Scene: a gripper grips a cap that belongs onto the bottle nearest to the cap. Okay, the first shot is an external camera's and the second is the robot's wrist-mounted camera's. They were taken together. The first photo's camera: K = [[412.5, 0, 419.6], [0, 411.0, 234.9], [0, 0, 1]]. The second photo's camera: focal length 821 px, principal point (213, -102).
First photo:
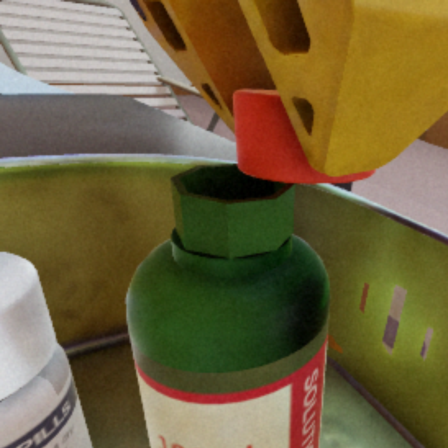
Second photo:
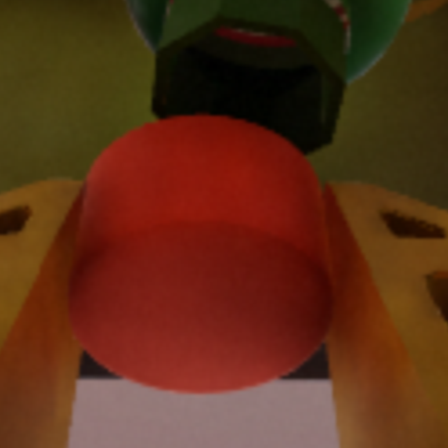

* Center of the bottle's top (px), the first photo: (235, 181)
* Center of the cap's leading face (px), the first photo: (309, 168)
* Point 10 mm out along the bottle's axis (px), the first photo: (233, 129)
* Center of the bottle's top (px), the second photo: (244, 98)
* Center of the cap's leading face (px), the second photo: (202, 201)
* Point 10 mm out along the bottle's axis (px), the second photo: (235, 166)
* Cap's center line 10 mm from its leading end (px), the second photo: (200, 277)
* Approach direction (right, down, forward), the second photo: [0.13, -0.46, 0.88]
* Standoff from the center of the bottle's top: 2.6 mm
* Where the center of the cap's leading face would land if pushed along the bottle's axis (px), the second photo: (205, 183)
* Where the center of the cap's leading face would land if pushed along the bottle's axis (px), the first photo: (308, 180)
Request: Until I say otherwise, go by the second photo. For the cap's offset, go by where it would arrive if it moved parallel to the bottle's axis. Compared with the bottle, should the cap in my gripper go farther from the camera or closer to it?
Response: It should go closer to the camera.
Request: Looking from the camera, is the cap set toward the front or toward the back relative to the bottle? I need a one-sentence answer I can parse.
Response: It is set toward the back.
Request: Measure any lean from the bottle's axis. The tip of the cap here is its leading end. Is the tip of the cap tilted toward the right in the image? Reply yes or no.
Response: no
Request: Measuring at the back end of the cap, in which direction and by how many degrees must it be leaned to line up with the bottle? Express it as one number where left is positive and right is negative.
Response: +7°
